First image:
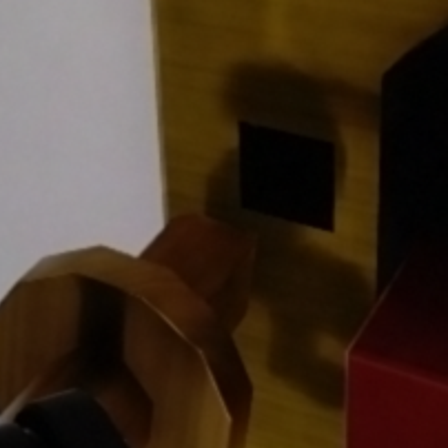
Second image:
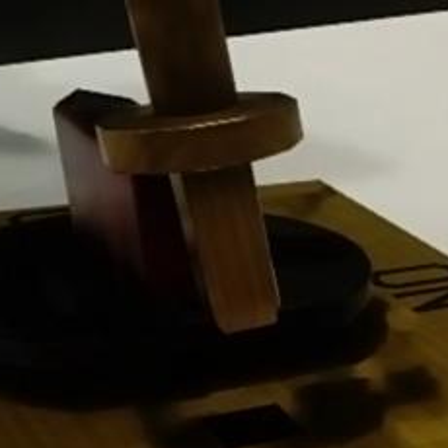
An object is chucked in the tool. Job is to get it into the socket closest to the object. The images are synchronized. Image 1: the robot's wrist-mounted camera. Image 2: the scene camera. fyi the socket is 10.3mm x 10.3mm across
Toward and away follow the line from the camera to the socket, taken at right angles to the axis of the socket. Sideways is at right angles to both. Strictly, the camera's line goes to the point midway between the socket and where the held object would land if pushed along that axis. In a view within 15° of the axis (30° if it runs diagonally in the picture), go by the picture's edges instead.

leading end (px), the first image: (222, 250)
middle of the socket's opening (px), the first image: (286, 176)
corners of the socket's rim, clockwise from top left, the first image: (243, 125), (329, 146), (329, 227), (245, 204)
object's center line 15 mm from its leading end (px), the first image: (159, 327)
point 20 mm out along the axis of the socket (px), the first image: (202, 273)
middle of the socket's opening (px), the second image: (252, 426)
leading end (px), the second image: (244, 322)
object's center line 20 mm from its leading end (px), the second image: (209, 168)
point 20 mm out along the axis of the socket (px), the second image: (238, 288)
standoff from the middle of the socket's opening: 15 mm
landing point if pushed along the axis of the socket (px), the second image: (255, 426)
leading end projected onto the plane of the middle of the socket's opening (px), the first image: (284, 178)

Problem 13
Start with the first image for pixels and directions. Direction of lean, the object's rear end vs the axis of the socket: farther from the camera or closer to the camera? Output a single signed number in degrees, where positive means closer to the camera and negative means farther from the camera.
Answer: +7

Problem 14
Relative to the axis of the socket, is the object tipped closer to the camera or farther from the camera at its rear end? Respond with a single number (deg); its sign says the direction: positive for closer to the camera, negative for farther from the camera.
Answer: +7

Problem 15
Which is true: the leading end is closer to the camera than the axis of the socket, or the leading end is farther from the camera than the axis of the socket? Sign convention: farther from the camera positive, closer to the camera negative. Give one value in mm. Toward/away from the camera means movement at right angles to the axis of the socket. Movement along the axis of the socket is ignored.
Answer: 0

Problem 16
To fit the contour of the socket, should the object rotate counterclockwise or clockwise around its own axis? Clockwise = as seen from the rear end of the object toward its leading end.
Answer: counterclockwise

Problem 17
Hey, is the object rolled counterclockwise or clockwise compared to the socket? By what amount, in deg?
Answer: 6° clockwise

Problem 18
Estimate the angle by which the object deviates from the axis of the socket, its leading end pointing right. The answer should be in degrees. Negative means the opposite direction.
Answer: -1

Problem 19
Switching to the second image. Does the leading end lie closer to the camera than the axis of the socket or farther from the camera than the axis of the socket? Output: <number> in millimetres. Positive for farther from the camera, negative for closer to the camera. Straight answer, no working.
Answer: 0
